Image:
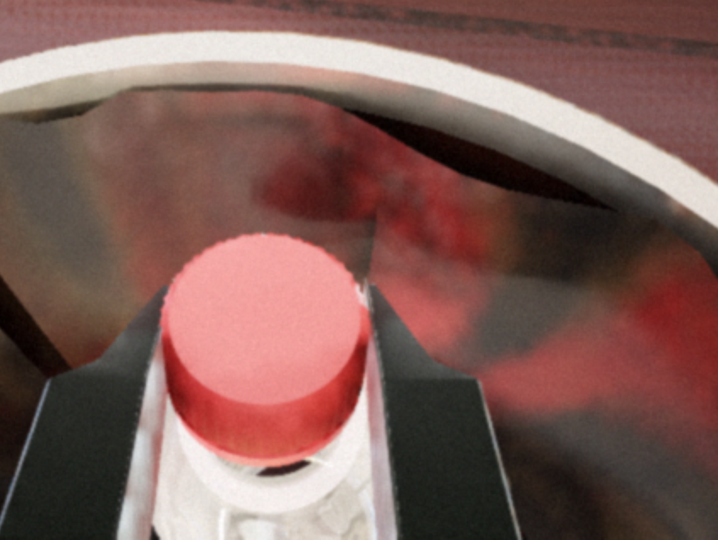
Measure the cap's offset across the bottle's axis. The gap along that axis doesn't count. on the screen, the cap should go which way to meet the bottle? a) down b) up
a

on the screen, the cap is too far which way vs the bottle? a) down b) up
b

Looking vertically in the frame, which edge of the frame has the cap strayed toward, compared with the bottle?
The top edge

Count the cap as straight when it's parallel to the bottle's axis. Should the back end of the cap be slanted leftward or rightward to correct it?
It should be slanted leftward.

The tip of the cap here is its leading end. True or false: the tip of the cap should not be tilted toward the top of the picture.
False

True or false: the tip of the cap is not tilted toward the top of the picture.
True

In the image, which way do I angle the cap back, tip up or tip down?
Tip up
